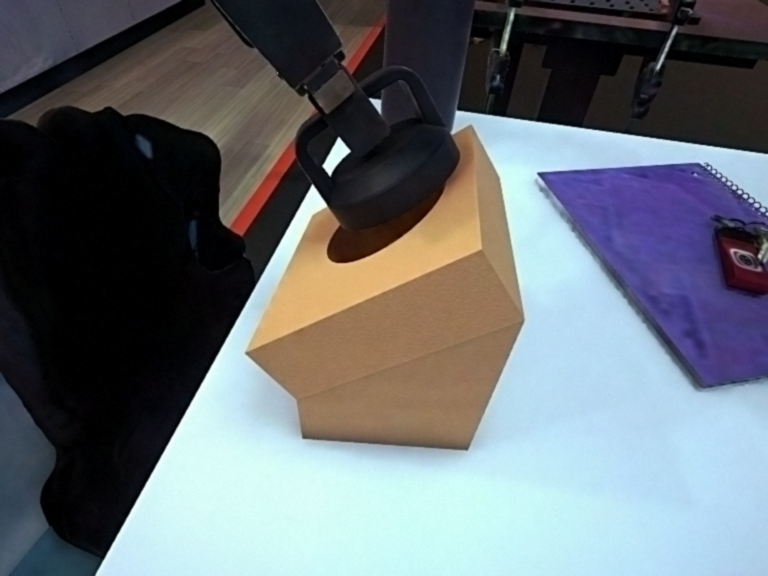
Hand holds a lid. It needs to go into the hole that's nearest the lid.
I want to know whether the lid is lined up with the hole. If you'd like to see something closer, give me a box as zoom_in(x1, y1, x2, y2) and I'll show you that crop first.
zoom_in(270, 60, 520, 310)
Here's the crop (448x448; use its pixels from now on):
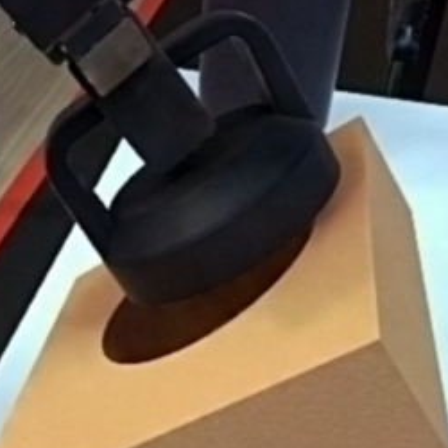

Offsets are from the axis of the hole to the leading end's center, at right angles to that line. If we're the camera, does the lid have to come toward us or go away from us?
toward us

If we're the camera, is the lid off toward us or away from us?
away from us

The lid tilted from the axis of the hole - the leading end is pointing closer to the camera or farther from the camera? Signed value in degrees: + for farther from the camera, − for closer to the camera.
1

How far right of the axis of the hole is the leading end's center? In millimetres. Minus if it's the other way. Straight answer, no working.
15

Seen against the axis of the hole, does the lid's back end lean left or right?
Right

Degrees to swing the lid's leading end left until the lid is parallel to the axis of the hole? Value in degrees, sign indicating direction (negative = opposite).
-2
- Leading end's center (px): (228, 226)
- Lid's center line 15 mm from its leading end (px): (203, 185)
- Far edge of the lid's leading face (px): (204, 197)
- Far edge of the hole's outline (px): (183, 241)
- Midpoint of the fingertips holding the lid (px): (182, 140)
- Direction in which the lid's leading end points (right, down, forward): [0.51, 0.70, 0.49]
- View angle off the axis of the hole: 69 degrees
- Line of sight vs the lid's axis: 70 degrees
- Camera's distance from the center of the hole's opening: 24.5 cm
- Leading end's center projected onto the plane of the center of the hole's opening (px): (236, 238)
